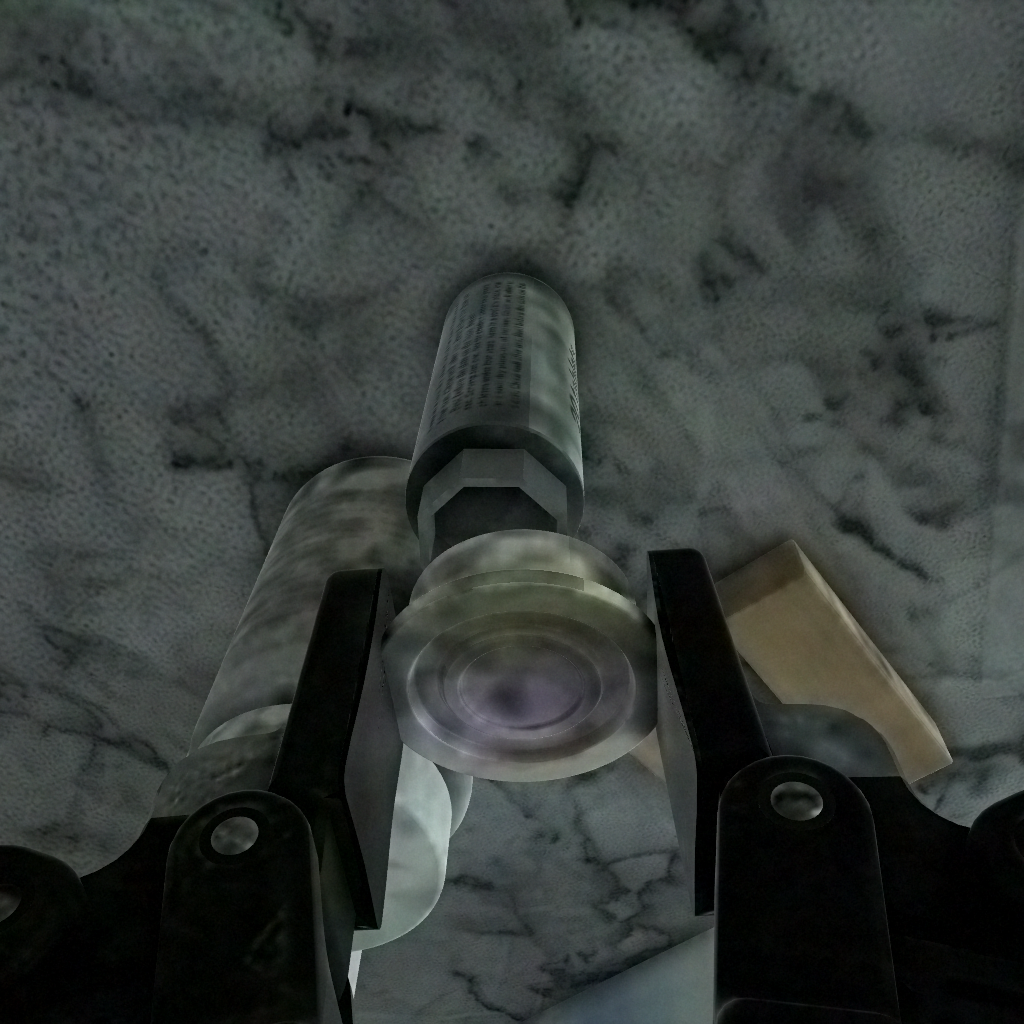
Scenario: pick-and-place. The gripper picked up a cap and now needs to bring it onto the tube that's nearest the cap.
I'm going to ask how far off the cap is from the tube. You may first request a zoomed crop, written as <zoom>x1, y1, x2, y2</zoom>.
<zoom>230, 210, 760, 740</zoom>
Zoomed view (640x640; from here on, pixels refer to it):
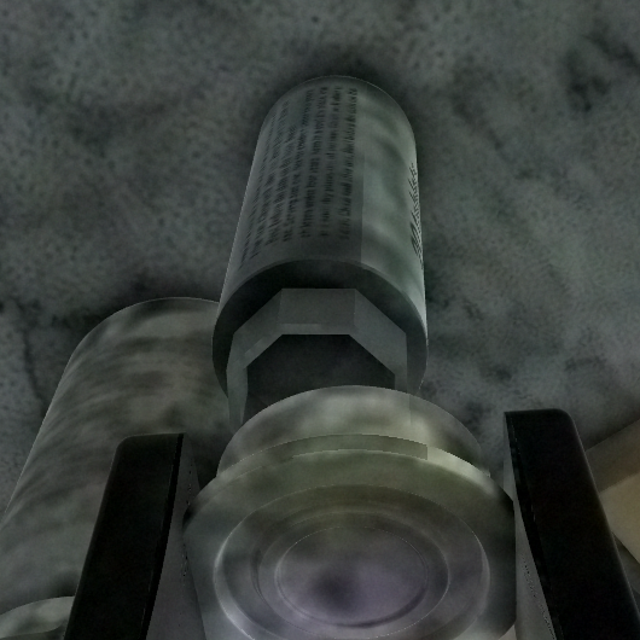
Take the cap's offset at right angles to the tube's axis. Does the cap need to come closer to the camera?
No.
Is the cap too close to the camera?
Yes.
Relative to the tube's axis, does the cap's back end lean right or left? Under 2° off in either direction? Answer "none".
none
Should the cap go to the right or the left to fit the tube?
It should go to the left.
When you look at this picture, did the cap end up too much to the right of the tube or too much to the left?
right
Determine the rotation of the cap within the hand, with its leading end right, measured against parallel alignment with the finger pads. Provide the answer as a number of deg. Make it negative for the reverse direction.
2
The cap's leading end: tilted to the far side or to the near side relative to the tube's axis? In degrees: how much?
near side, 9°
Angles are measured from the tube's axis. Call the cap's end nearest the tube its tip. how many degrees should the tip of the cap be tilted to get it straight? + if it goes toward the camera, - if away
-9°
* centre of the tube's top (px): [317, 402]
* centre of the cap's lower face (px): [353, 487]
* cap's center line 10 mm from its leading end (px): [352, 560]
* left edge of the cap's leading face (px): [215, 481]
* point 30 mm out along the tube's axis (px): [304, 559]
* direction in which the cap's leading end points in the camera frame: [0.01, -0.64, 0.77]
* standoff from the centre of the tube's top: 24.5 mm
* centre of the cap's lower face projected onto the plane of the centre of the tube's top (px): [357, 366]
